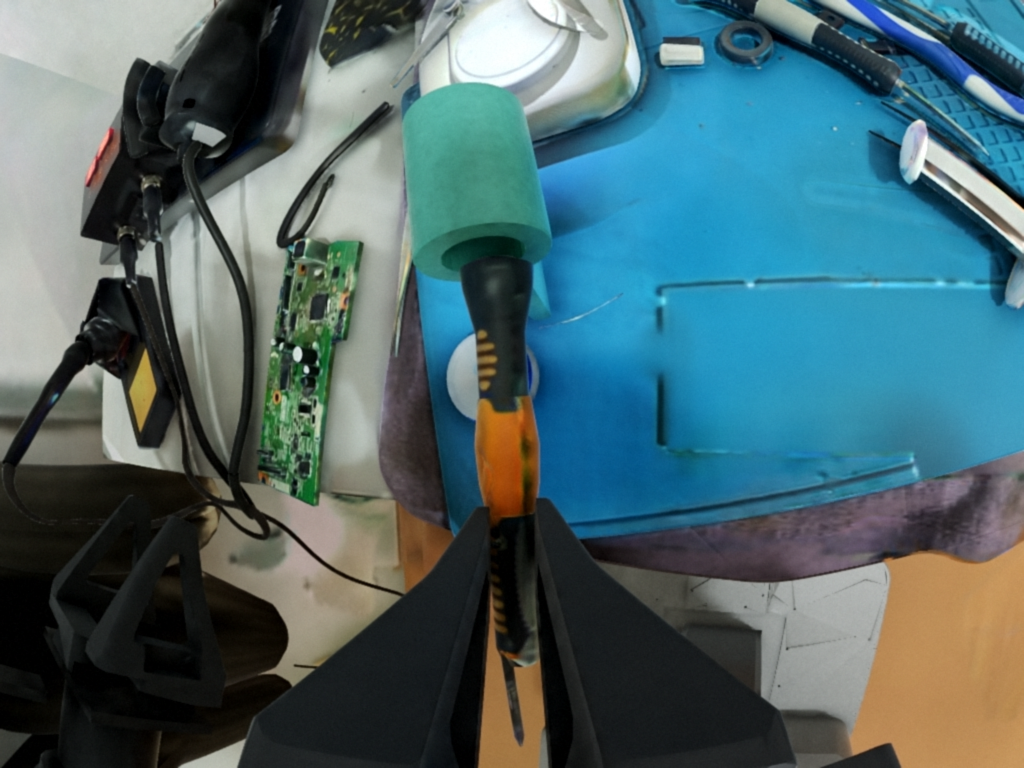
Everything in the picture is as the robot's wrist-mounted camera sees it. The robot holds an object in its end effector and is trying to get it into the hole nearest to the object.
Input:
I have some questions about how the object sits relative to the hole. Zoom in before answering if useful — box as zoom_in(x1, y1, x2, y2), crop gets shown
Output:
zoom_in(320, 180, 680, 540)
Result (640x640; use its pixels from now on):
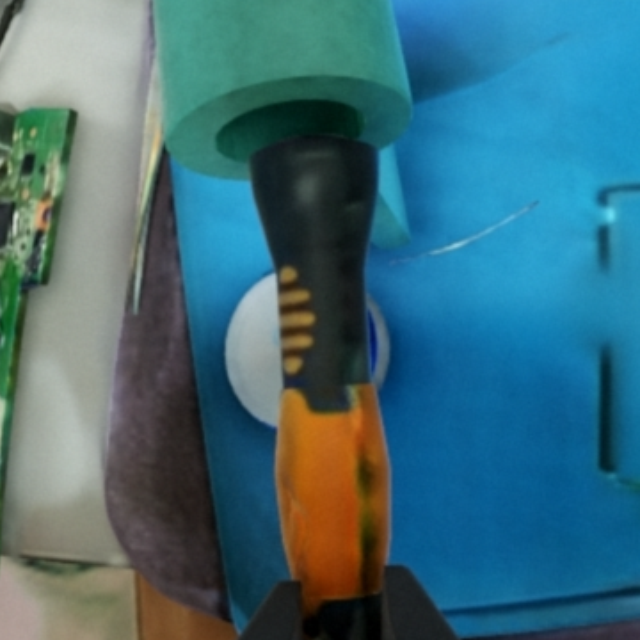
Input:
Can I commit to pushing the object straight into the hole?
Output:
No. Swing the object's rear end 5 degrees right and 6 degrees toward the camera, pivoting on its leading end. Shift the object 2.9 mm left and 1.6 mm toward the camera. Then push it straight in.
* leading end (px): [313, 144]
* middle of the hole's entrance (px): [290, 134]
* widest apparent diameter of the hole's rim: 154 px
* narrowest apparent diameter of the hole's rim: 62 px
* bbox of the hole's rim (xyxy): [213, 99, 365, 164]
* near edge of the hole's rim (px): [284, 101]
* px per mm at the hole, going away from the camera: 2.9
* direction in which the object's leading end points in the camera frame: [-0.06, -1.00, 0.04]
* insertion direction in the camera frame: [-0.15, -0.98, 0.15]
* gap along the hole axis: 1.3 mm
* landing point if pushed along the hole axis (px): [311, 135]
